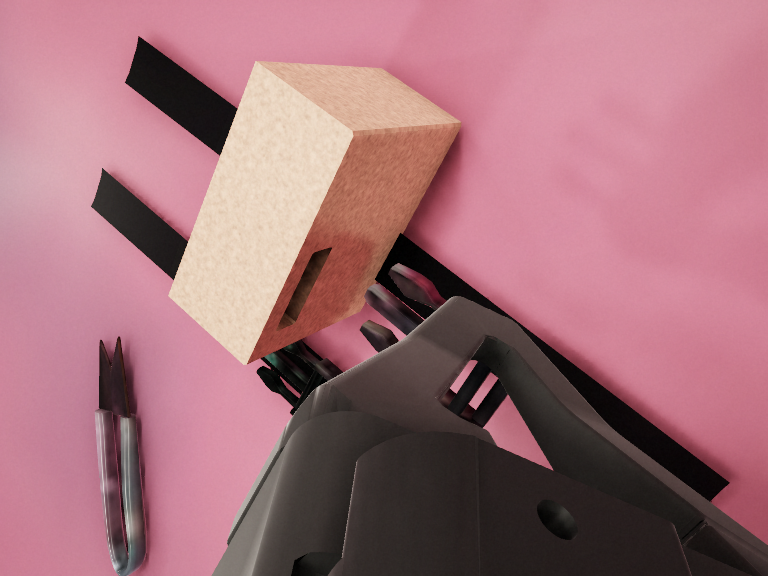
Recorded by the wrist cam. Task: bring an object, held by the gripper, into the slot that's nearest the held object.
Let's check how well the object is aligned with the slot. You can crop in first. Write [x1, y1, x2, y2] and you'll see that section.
[210, 50, 670, 510]
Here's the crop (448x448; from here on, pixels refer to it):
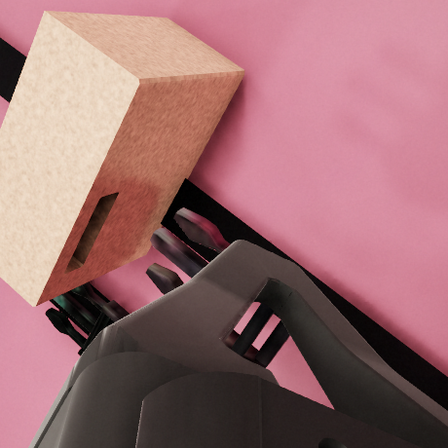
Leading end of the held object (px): [155, 234]
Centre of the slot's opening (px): [91, 233]
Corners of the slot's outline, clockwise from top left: [100, 197], [119, 191], [82, 266], [63, 274]
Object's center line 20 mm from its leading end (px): [226, 291]
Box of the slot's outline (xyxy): [63, 191, 119, 274]
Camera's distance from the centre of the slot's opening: 17.3 cm
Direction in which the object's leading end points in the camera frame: [-0.75, -0.60, 0.28]
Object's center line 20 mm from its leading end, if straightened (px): [226, 291]
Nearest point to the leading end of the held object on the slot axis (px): [145, 279]
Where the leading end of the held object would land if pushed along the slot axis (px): [95, 185]

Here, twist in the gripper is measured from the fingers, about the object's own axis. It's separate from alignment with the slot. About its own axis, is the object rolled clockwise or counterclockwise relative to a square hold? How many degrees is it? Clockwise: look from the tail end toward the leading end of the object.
6.6° counterclockwise

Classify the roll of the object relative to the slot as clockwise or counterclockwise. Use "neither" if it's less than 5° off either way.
Counterclockwise

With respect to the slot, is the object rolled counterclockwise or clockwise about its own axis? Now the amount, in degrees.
6.8° counterclockwise

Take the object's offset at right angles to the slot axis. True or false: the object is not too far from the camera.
True

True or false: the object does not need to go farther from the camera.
False

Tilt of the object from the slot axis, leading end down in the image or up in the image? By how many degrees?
0.3° up

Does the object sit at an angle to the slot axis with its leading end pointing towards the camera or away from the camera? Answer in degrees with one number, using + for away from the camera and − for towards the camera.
-1.2
